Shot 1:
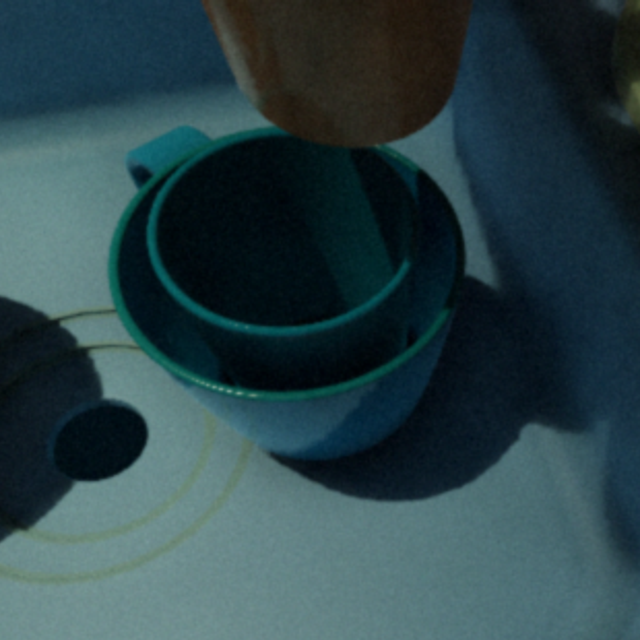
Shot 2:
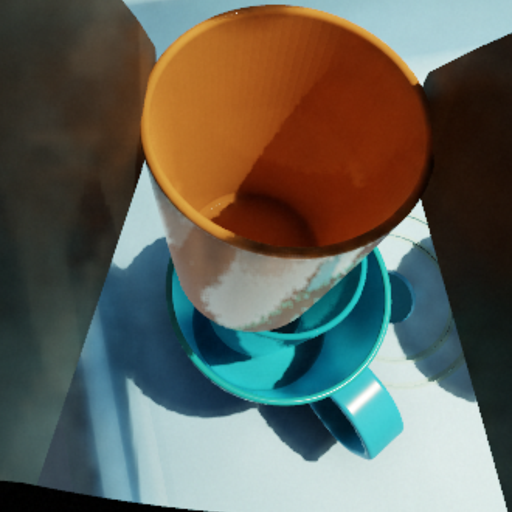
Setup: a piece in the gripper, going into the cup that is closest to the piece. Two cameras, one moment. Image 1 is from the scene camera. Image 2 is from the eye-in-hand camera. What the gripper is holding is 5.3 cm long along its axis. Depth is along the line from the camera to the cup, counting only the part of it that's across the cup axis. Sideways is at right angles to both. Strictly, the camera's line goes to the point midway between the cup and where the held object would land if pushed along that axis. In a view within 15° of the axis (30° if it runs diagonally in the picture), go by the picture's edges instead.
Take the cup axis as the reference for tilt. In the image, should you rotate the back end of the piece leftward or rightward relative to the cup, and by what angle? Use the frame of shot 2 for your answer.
Rightward, 3°
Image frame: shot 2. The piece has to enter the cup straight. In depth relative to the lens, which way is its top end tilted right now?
Away from the lens
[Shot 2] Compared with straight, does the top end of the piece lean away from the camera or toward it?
away
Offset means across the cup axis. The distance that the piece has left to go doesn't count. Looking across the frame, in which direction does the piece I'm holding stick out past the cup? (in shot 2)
To the left.
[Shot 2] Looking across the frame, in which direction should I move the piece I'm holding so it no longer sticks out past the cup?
To the right.
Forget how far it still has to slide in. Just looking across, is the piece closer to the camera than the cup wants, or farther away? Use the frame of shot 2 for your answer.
closer
